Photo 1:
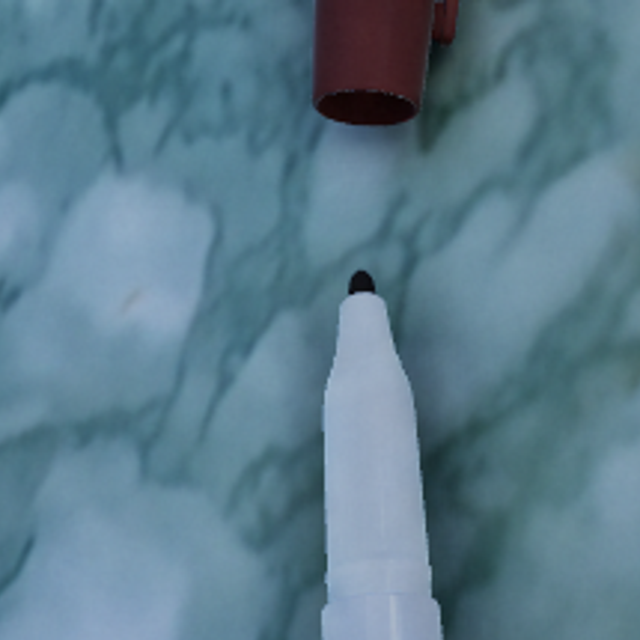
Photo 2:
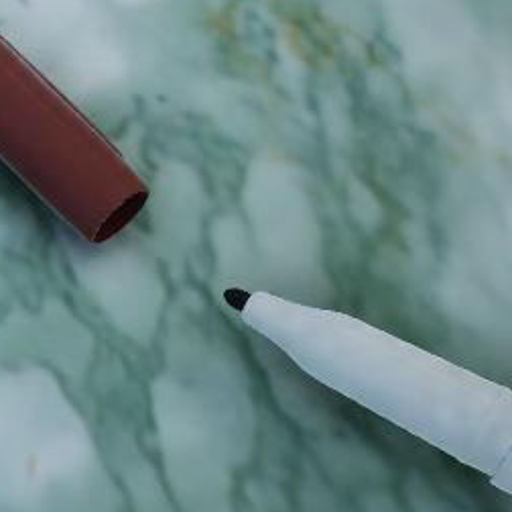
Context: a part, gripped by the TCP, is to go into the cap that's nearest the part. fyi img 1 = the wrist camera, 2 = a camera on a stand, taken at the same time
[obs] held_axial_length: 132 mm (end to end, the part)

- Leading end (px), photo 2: [224, 291]
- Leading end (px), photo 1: [360, 270]

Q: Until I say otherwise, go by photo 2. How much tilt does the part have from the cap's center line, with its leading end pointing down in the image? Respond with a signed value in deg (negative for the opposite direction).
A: +17

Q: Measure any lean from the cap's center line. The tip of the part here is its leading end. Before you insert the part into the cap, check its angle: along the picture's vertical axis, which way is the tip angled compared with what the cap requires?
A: Down
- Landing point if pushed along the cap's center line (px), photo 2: [131, 202]

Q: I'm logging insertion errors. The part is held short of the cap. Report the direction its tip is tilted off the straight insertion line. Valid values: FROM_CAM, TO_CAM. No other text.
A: FROM_CAM

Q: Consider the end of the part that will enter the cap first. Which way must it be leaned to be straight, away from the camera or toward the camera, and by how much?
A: Toward the camera, 9°
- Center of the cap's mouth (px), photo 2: [120, 217]
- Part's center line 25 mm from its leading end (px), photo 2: [436, 400]

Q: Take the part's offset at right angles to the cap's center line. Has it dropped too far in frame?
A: No

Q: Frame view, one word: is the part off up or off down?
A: up
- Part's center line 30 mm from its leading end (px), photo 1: [378, 577]

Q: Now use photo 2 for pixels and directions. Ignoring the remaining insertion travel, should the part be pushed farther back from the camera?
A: Yes.

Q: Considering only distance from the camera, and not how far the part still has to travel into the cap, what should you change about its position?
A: Move it farther from the camera
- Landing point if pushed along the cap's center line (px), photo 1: [373, 98]
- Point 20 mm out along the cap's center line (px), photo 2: [233, 328]
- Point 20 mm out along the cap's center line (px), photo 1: [350, 315]
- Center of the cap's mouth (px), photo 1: [366, 108]

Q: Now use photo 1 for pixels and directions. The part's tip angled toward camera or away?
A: away

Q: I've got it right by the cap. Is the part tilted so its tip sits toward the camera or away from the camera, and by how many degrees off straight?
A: Tip away from the camera, 18°
